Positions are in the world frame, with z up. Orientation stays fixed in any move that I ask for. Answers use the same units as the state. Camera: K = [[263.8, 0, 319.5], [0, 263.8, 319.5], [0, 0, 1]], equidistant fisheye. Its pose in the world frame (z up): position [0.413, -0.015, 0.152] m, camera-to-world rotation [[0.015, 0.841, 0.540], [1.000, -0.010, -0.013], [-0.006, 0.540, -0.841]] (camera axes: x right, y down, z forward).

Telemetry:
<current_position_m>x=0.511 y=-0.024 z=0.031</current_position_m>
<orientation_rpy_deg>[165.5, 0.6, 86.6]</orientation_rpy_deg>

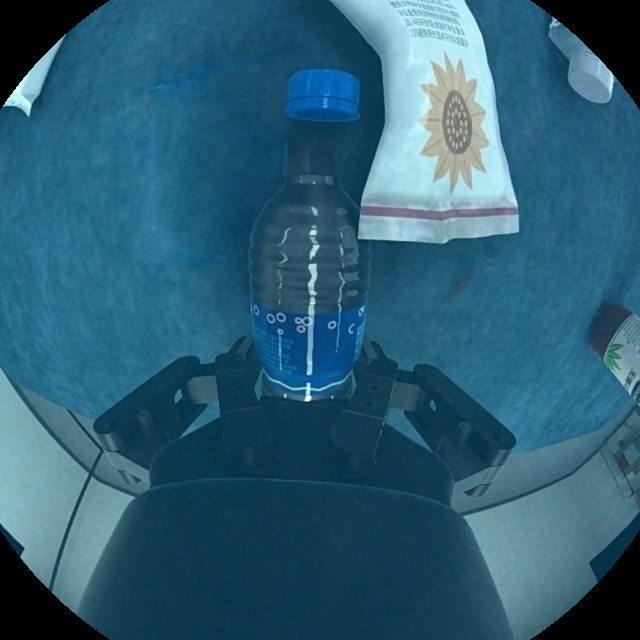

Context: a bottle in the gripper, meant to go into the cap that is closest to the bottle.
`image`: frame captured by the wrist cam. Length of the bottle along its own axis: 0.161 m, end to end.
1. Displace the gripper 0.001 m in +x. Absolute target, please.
x=0.512 y=-0.024 z=0.031
